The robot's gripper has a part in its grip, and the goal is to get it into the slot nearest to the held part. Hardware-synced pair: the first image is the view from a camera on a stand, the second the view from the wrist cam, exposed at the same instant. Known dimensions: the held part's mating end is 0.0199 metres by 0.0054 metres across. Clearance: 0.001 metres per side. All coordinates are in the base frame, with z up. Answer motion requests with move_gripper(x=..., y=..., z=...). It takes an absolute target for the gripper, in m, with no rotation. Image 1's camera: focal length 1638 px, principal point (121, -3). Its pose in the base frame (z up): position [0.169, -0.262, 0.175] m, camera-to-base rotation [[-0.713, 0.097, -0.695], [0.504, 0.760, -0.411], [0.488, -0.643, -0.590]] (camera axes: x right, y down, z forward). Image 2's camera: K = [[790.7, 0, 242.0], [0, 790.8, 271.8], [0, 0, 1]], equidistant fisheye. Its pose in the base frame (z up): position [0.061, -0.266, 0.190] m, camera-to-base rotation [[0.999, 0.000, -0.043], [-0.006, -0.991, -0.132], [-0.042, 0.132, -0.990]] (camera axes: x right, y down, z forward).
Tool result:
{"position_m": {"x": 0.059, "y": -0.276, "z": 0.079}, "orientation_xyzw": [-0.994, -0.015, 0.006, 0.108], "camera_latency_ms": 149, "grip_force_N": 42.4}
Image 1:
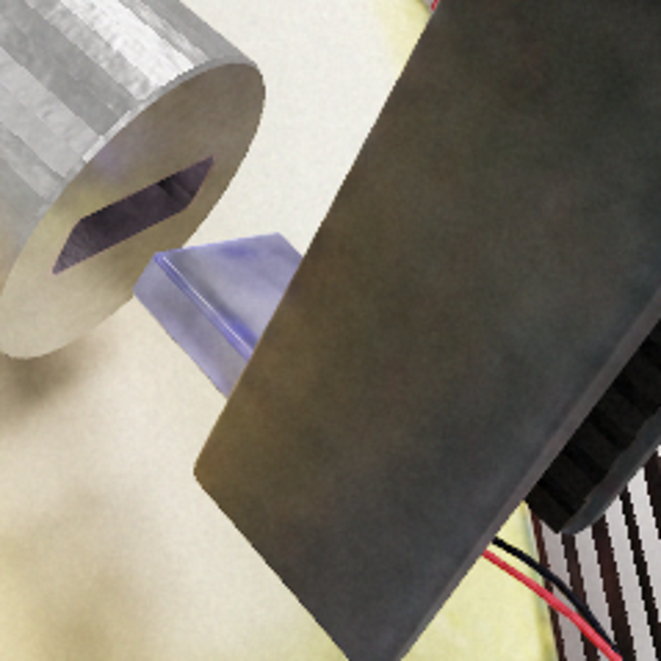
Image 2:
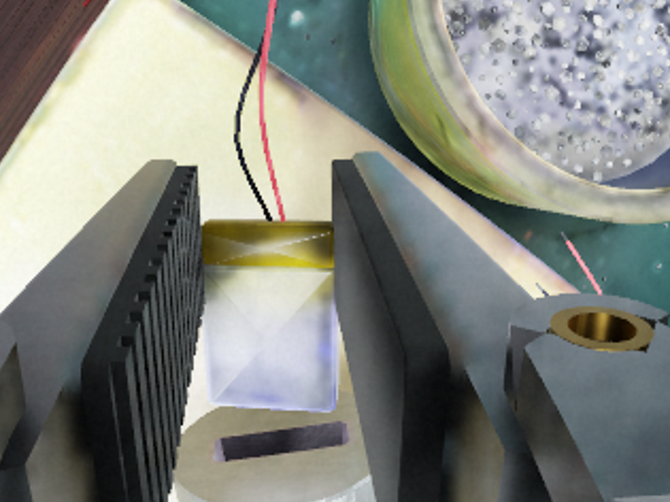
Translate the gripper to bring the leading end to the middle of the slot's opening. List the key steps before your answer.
Now at {"x": 0.059, "y": -0.276, "z": 0.079}
Move by {"x": 0.001, "y": -0.008, "z": -0.003}
x: 0.059 + 0.001 = 0.060
y: -0.276 - 0.008 = -0.284
z: 0.079 - 0.003 = 0.076
Final answer: move_gripper(x=0.060, y=-0.284, z=0.076)
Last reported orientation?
[-0.994, -0.015, 0.006, 0.108]
